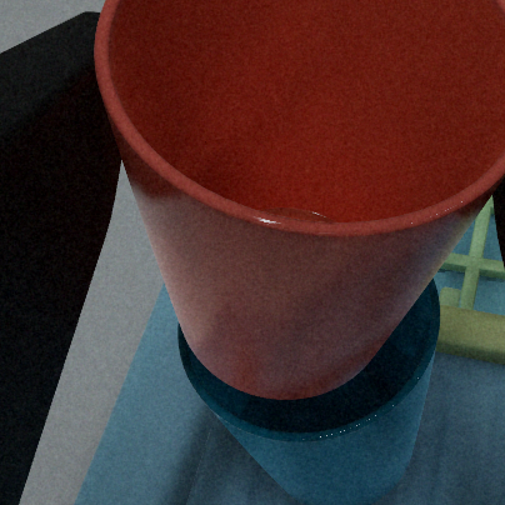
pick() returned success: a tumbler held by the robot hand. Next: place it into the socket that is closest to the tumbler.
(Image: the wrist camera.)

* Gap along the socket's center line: 0.8 cm
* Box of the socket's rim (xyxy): [186, 211, 431, 431]
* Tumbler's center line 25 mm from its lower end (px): (299, 207)

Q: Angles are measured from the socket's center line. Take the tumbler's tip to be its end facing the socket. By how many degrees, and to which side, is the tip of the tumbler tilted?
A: 11° to the left

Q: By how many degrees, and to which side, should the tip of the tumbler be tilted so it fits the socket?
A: 11° to the right

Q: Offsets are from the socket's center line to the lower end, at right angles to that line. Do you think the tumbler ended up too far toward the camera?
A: Yes

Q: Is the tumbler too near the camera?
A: Yes
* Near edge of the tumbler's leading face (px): (310, 399)
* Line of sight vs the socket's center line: 30°

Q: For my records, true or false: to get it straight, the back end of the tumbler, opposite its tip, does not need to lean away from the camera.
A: False

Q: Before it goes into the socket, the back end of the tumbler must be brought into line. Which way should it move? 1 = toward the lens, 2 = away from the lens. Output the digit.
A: 2
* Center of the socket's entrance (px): (307, 311)
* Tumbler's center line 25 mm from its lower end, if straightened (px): (254, 197)
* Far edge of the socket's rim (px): (279, 216)
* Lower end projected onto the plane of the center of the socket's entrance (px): (292, 323)
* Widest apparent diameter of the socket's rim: 248 px
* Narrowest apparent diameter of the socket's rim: 216 px
